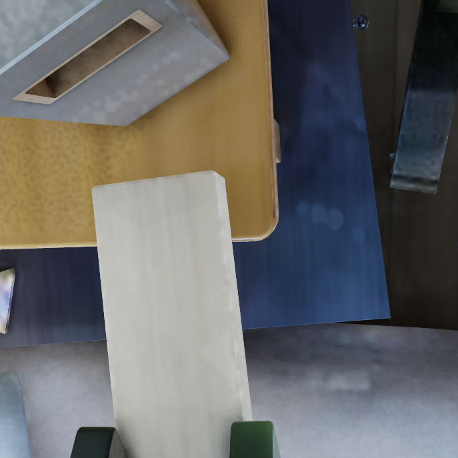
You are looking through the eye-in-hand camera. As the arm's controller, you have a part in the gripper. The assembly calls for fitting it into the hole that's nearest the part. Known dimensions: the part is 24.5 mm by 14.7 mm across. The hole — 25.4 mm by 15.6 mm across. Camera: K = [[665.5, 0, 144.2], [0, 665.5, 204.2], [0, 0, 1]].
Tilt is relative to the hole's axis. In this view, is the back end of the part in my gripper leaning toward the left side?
Yes

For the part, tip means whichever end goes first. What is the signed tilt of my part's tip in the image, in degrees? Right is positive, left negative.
24.1°

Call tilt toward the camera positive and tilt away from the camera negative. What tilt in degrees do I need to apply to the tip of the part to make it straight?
+2.7°

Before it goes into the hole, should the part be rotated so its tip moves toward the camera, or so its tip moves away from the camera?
It should be rotated so its tip moves toward the camera.

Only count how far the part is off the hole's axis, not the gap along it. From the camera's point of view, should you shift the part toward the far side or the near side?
The near side
